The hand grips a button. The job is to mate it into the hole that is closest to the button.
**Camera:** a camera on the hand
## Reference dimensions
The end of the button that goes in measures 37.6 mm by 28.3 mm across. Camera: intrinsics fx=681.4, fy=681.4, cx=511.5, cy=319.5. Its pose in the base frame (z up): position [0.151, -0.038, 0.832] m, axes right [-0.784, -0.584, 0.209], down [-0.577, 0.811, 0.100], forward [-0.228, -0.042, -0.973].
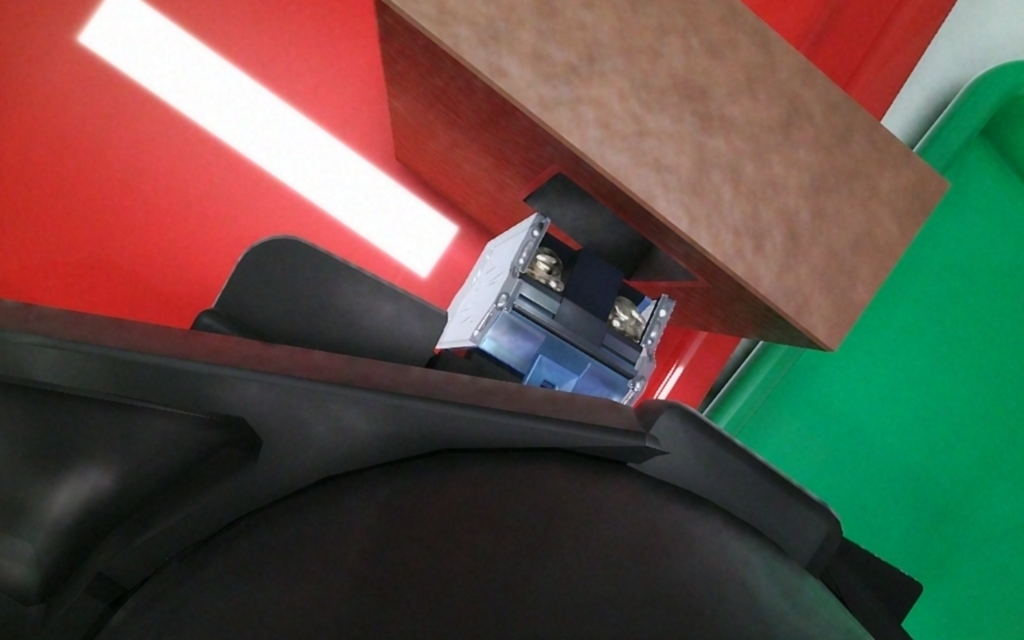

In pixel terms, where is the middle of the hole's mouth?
(599, 235)
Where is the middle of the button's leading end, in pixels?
(574, 269)
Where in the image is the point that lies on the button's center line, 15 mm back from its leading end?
(537, 340)
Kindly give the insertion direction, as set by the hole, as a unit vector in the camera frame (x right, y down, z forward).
[0.58, -0.81, 0.04]
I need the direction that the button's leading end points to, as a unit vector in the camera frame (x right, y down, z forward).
[0.46, -0.86, 0.20]
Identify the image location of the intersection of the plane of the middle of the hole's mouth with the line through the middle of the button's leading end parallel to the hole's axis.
(601, 231)
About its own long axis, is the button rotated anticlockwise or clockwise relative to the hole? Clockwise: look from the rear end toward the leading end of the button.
Clockwise
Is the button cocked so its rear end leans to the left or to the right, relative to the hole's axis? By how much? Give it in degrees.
Right, 8°
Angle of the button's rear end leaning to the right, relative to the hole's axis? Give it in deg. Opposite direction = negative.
8
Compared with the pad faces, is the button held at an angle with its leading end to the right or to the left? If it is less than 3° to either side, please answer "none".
none
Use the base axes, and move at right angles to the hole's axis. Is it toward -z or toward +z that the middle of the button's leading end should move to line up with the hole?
-z
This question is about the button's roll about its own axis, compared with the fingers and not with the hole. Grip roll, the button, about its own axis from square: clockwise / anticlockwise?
Clockwise
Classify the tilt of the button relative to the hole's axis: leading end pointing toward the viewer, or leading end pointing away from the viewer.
Away
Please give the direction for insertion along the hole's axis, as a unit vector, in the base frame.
[0.00, -1.00, 0.00]
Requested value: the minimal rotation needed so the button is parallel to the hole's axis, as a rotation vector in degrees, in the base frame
[-10, 0, -5]
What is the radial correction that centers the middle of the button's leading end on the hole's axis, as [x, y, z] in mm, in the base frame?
[-1.2, 0.0, -4.0]
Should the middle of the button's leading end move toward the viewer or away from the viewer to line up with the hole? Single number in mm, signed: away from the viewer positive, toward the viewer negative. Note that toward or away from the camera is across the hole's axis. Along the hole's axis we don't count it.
4
